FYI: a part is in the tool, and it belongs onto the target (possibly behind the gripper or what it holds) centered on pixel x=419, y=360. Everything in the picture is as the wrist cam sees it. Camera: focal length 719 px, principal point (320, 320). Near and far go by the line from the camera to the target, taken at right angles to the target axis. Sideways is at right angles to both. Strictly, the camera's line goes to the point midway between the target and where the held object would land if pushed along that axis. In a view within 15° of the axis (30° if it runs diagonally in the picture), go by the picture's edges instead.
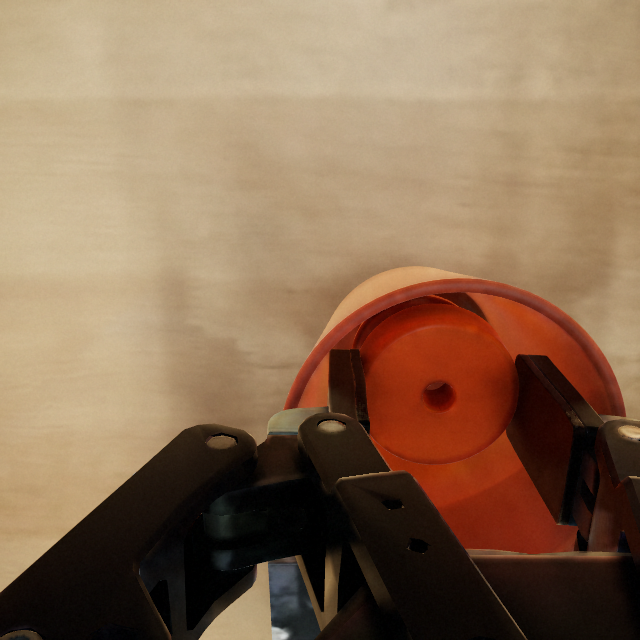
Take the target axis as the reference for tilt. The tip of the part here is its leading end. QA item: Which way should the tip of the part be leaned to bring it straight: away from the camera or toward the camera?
The tip should be leaned 8° away from the camera.
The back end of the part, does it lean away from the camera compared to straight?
Yes
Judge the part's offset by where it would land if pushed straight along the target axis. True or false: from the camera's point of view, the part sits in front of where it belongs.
True
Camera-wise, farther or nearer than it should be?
Nearer
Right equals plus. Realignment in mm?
-1.5 mm
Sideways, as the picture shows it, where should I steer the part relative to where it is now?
Further left
